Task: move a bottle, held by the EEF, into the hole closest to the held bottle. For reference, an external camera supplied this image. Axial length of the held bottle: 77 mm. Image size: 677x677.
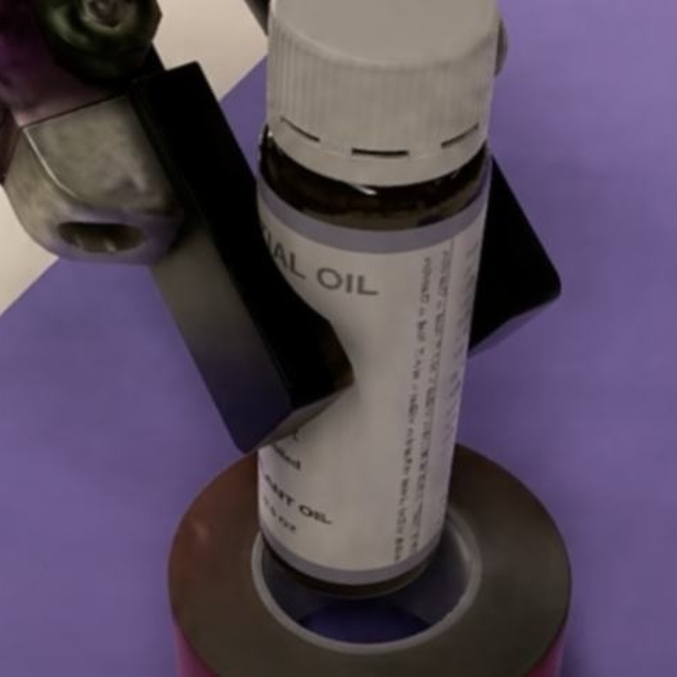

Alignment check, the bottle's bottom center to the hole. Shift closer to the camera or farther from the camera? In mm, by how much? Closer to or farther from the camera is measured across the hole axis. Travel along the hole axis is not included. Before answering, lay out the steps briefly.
Bottom at (350, 529), hole at (364, 559)
Gap along the axis ≈ 2.5 mm
Pushed straight in, it lands at (350, 543)
Its miss has a component of 15.8 px farther from the camera
Scale that way ≈ 5.82 px/mm
Offset = 15.8 / 5.82 = 2.7 mm
Answer: 2.7 mm closer
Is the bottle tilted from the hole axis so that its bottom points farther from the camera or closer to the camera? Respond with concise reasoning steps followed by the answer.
If it were straight, the bottle would be seen about 42° from end-on
It's seen about 39° from end-on
Its top leans 42 - 39 = 3° closer to the camera, so its bottom points farther from the camera
Answer: farther
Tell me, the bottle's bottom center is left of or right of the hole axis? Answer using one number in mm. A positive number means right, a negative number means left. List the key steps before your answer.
Bottom at (350, 529), hole at (364, 559)
Gap along the axis ≈ 2.5 mm
Pushed straight in, it lands at (350, 543)
Its miss has a component of 14.6 px left
Scale that way ≈ 7.73 px/mm
Offset = 14.6 / 7.73 = 1.9 mm
Answer: -1.9
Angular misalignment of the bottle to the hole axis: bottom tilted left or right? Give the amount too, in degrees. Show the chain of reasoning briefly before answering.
Bottom at (350, 529)
50 mm back along its center line: (370, 227)
If it were straight, that would be at (353, 210)
The difference has a component of 17.2 px right
At about 9.5 px/mm, that's 17.2 / 9.5 = 1.8 mm
Its top leans asin(1.8 / 50) = 2° that way, so its bottom points left
Answer: 2 degrees left
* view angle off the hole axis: 41 degrees
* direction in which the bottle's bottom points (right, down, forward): [-0.04, 0.71, 0.71]
